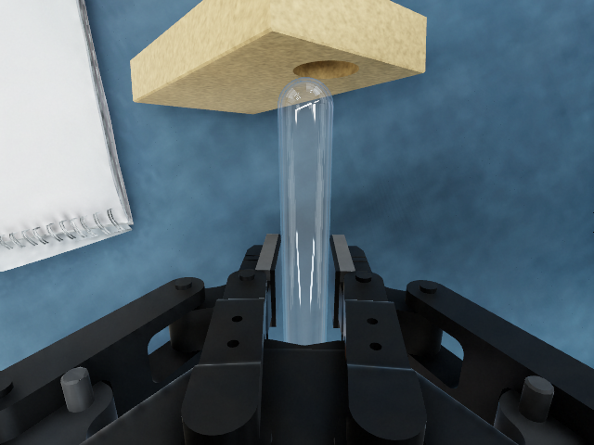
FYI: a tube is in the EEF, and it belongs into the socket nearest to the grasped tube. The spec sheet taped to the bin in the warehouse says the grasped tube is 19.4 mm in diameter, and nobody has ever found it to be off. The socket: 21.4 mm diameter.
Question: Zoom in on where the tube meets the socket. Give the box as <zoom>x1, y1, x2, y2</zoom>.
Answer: <zoom>200, 40, 460, 300</zoom>
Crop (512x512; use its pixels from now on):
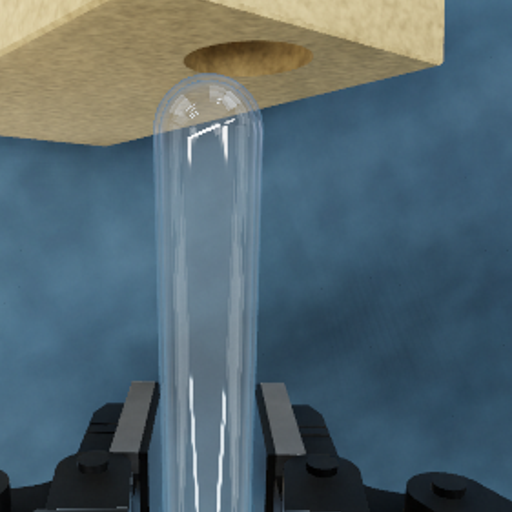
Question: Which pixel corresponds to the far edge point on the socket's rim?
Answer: [246, 76]
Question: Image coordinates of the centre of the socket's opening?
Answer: [247, 60]
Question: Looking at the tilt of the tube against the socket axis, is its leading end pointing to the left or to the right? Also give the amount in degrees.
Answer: Right, 1.4°
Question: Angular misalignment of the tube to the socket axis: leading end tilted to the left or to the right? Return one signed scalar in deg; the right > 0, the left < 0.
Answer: 1.4
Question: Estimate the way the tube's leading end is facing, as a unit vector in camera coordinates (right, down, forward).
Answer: [-0.01, -0.92, -0.40]
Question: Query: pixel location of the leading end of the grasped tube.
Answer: [208, 73]
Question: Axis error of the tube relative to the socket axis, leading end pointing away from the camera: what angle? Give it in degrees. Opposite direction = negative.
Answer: -16.1
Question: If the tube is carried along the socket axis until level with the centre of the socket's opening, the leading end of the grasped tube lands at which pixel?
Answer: [208, 67]
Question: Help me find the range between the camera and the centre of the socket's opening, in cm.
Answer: 13.1 cm
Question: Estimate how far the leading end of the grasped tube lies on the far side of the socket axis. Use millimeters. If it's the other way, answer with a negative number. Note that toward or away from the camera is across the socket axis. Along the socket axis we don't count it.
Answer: 3.8
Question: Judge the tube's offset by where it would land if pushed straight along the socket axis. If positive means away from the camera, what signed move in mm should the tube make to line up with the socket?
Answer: -3.8 mm
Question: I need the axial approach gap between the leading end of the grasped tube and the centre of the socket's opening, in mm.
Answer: 0.9 mm
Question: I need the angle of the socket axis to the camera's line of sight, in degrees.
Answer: 75.4°
